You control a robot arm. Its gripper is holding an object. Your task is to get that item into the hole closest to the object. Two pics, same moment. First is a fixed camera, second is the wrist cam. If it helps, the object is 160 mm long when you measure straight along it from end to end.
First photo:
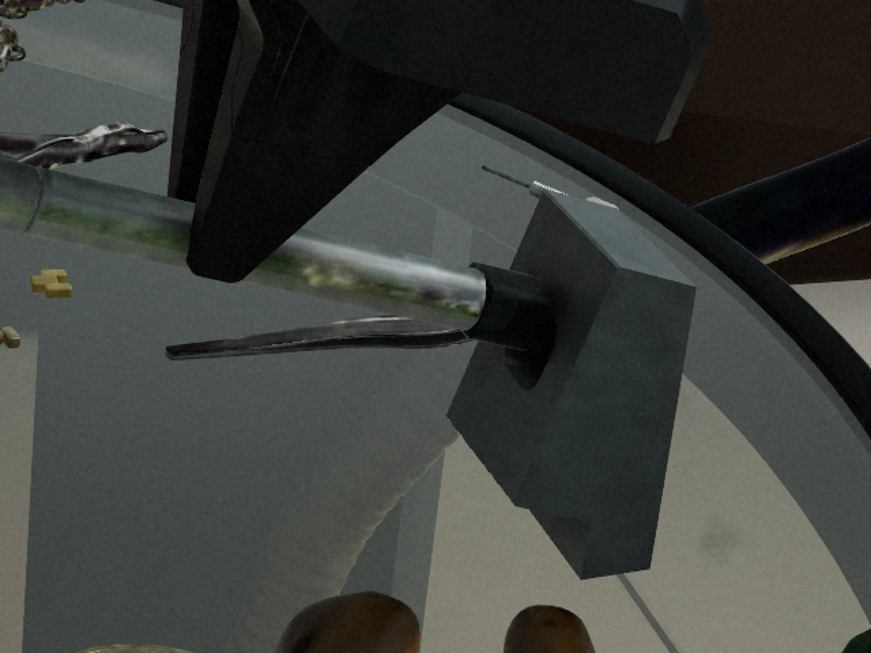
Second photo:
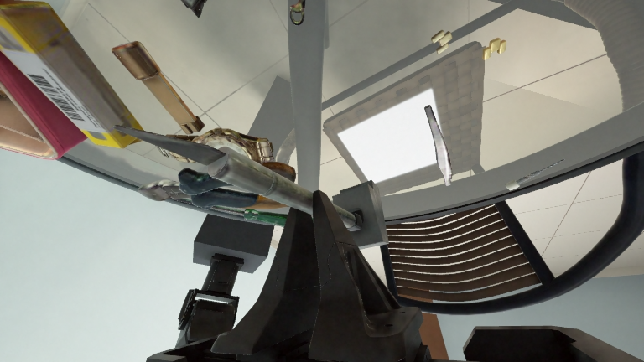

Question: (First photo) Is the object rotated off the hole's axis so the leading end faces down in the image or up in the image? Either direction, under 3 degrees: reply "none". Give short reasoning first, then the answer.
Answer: Leading end at (531, 313)
50 mm back along its center line: (313, 264)
If it were straight, that would be at (315, 259)
The difference has a component of 4.7 px down in the image
At about 5.12 px/mm, that's 4.7 / 5.12 = 0.9 mm
Its back end leans asin(0.9 / 50) = 1° that way, so its leading end points up in the image
So: none

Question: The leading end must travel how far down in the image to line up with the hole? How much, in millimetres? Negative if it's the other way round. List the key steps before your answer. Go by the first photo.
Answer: Leading end at (531, 313), hole at (530, 344)
Gap along the axis ≈ 2.4 mm
Pushed straight in, it lands at (541, 316)
Its miss has a component of 30.0 px up in the image
Scale that way ≈ 4.9 px/mm
Offset = 30.0 / 4.9 = 6.1 mm
So: 6.1
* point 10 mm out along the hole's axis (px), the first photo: (488, 334)
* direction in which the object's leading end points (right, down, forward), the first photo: [0.87, 0.19, 0.46]
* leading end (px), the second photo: (354, 223)
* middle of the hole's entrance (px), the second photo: (354, 217)
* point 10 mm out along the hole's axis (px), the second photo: (349, 215)
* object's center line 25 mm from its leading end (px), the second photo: (343, 217)
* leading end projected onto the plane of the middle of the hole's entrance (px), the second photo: (355, 223)

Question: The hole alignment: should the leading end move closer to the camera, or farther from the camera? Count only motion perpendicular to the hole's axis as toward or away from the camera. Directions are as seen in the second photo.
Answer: farther

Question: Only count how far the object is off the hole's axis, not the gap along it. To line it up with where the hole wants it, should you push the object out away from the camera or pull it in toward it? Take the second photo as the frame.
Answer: Push out

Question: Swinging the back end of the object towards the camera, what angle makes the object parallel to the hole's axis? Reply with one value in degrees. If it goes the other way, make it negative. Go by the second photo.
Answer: 1
